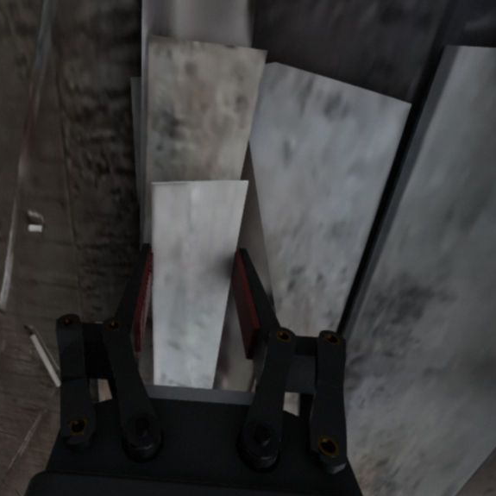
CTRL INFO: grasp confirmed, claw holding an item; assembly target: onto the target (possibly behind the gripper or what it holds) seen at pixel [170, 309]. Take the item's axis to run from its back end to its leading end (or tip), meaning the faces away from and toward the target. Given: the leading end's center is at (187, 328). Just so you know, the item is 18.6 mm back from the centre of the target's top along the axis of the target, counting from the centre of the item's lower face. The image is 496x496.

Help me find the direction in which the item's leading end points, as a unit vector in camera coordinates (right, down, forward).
[-0.05, -0.48, 0.87]
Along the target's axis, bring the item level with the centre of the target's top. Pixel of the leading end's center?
(190, 313)
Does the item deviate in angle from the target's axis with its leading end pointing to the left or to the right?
Left
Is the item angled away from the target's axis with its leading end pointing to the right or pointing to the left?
Left
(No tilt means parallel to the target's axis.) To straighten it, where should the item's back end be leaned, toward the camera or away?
It should be leaned toward the camera.
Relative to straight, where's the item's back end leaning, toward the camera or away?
It's leaning away from the camera.
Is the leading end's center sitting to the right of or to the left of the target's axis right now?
Right
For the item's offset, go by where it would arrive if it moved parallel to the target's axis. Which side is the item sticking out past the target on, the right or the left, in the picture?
right
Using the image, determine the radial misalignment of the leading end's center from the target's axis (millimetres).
16.2 mm
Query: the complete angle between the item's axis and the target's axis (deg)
14°
